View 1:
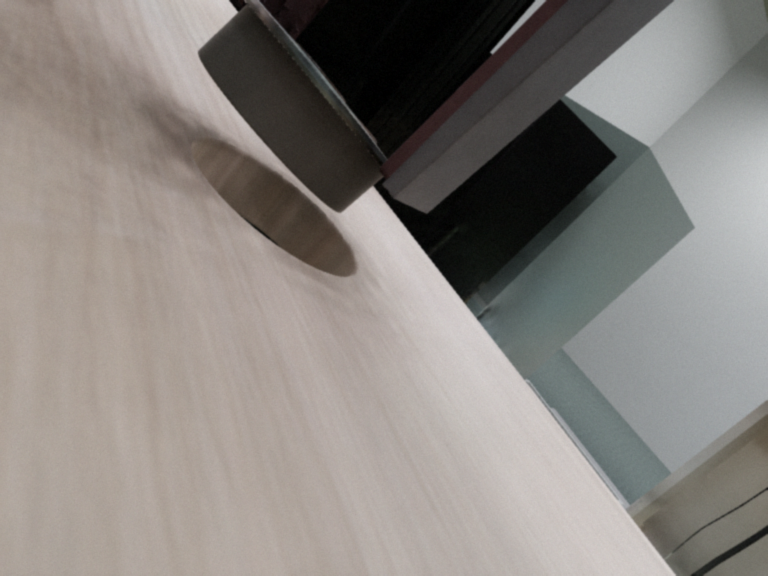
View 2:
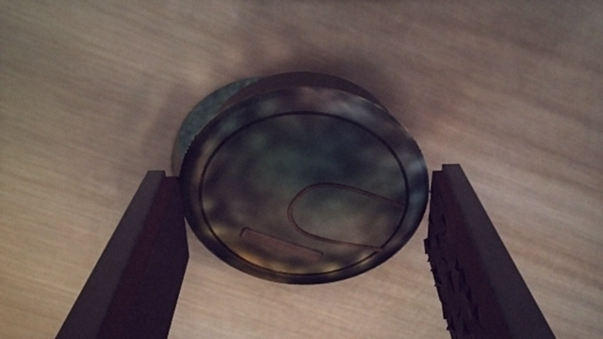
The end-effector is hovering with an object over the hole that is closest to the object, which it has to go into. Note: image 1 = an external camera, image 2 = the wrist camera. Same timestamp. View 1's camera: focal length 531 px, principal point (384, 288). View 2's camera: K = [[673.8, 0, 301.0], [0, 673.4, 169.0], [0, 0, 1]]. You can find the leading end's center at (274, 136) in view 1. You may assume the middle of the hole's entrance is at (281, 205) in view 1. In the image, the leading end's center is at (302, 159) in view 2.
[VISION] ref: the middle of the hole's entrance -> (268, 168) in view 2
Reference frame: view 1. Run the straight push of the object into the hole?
No. Swing the object's back end 9.2 degrees left and 5.6 degrees to the near side, pivoting on its leading end. Move the object 10.3 mm right and 2.1 mm to the far side. Then guide it straight in.
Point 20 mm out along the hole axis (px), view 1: (338, 137)
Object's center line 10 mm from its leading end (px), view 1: (310, 104)
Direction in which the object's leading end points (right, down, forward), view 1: [-0.77, 0.63, 0.13]
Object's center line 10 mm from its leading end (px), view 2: (302, 187)
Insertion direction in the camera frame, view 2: [-0.07, -0.45, 0.89]
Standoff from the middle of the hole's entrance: 11.6 mm
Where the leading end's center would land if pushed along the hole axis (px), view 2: (299, 137)
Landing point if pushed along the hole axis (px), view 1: (242, 177)
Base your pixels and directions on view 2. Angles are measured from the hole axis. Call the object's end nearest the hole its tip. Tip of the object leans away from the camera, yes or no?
No
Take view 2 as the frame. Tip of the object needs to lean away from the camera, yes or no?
Yes
